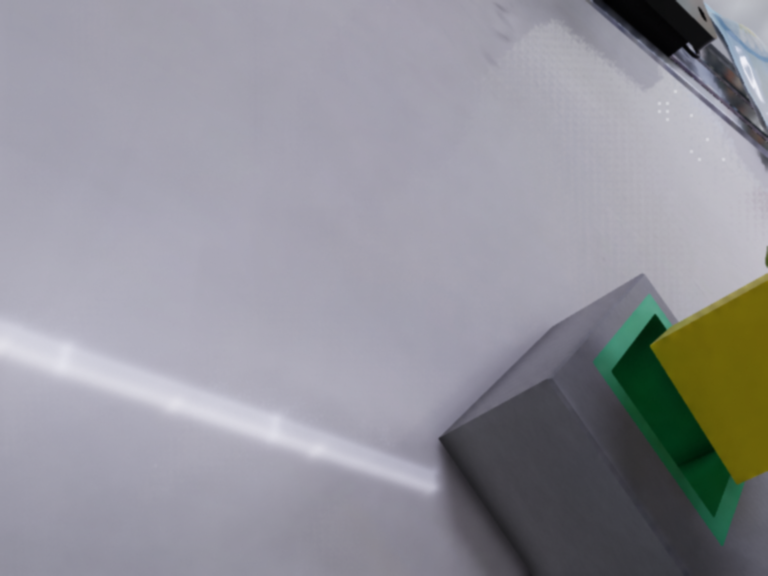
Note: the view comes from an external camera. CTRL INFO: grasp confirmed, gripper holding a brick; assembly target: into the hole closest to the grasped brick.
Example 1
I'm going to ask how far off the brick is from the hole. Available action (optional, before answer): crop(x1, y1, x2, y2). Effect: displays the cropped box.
crop(438, 246, 768, 576)
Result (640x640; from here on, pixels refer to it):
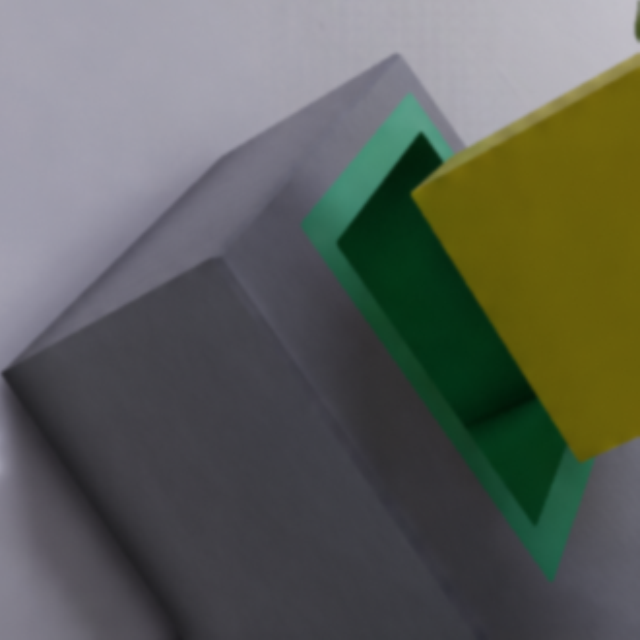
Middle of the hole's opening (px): (473, 313)
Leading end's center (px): (508, 297)
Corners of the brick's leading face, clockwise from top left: (409, 193), (449, 157), (595, 388), (579, 464)
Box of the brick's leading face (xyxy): [409, 157, 595, 464]
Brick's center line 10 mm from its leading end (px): (591, 255)
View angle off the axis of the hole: 66 deg
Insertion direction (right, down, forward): [-0.65, 0.48, 0.59]
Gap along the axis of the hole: 4 mm
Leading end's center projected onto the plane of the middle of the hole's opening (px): (480, 310)
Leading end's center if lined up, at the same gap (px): (502, 299)

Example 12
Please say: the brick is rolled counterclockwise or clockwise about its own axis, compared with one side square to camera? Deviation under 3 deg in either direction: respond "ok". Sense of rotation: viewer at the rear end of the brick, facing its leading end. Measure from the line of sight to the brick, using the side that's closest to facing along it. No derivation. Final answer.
Counterclockwise

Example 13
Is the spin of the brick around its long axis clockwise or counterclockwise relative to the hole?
Clockwise

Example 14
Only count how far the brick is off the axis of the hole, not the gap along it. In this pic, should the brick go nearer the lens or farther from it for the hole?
Nearer

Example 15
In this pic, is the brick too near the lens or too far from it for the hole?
Too far

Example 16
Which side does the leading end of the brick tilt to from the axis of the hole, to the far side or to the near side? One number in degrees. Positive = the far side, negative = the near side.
-12

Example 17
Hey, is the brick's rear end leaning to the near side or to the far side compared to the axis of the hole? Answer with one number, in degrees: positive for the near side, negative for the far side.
-12
